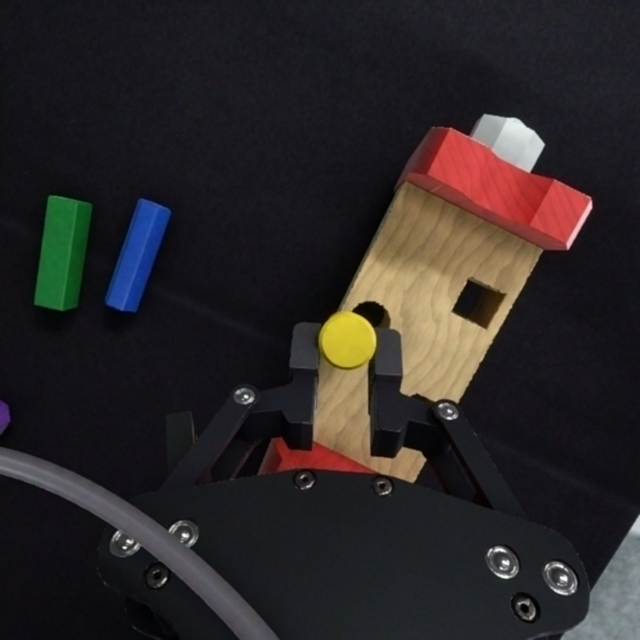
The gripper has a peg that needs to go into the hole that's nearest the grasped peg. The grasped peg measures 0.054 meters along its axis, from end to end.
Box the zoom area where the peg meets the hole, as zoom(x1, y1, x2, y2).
zoom(270, 260, 410, 400)
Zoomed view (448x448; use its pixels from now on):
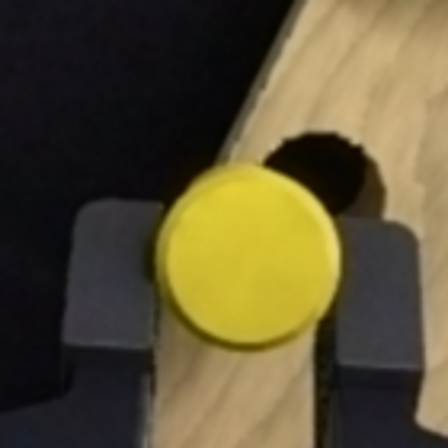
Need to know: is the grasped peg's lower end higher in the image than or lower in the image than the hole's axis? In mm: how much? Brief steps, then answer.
Leading end at (238, 229), hole at (317, 199)
Gap along the axis ≈ 7.8 mm
Pushed straight in, it lands at (239, 218)
Its miss has a component of 20.3 px down in the image
Scale that way ≈ 8.07 px/mm
Offset = 20.3 / 8.07 = 2.5 mm
Answer: Lower, 2.5 mm
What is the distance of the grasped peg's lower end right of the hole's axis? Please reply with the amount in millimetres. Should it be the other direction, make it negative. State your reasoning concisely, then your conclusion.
Leading end at (238, 229), hole at (317, 199)
Gap along the axis ≈ 7.8 mm
Pushed straight in, it lands at (239, 218)
Its miss has a component of 77.6 px left
Scale that way ≈ 8.2 px/mm
Offset = 77.6 / 8.2 = 9.5 mm
Answer: -9.5
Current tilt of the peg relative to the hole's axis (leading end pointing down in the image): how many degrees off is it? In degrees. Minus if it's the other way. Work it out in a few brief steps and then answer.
Leading end at (238, 229)
50 mm back along its center line: (246, 259)
If it were straight, that would be at (233, 327)
The difference has a component of 67.9 px up in the image
At about 11.25 px/mm, that's 67.9 / 11.25 = 6.0 mm
Its back end leans asin(6.0 / 50) = 7° that way, so its leading end points down in the image
Answer: 7
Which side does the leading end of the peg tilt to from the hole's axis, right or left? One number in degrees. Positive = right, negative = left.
-1
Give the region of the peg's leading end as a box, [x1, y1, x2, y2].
[172, 163, 305, 295]
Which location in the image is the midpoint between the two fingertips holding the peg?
(242, 285)
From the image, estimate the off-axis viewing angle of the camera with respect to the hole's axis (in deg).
9 degrees
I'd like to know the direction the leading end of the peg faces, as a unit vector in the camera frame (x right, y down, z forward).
[0.03, -0.03, 1.00]
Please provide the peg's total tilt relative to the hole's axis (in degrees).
7 degrees
